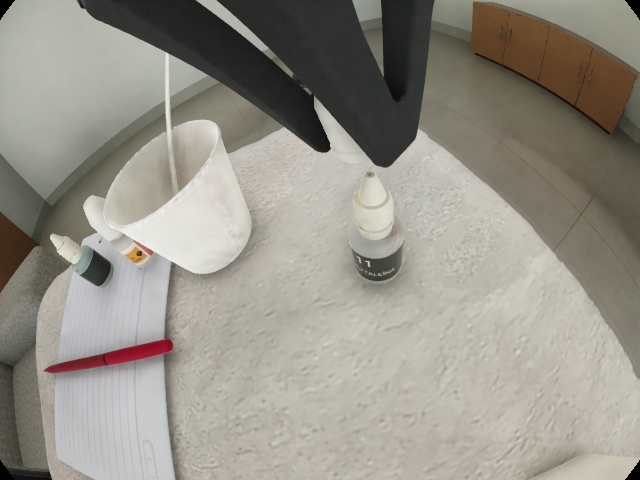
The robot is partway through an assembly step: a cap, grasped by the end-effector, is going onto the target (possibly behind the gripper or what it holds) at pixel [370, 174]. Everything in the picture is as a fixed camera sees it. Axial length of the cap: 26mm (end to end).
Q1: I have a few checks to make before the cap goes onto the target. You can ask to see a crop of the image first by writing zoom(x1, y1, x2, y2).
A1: zoom(310, 90, 420, 200)
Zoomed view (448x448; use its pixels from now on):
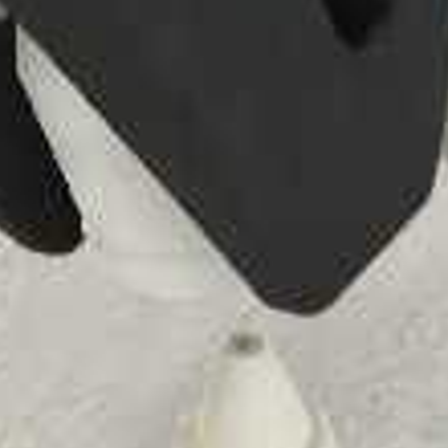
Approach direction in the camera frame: [0.20, 0.53, 0.83]
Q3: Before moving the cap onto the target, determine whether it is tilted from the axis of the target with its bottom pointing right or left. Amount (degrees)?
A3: Right, 12 degrees
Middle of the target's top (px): (244, 344)
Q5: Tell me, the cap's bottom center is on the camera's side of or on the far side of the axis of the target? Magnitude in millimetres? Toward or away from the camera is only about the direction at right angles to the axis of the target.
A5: Camera's side, 0.3 mm
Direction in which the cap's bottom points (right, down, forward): [0.38, 0.63, 0.68]
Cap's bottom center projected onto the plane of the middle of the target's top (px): (246, 347)
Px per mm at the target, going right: 13.6
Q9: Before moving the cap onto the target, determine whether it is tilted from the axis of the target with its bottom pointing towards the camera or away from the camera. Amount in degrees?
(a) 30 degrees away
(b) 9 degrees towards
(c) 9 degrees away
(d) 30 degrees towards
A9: b
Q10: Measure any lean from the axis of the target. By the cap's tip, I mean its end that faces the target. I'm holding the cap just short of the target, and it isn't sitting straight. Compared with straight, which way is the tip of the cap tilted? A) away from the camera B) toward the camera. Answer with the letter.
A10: B
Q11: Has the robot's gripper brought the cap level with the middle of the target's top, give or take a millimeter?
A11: No
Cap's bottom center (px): (235, 212)
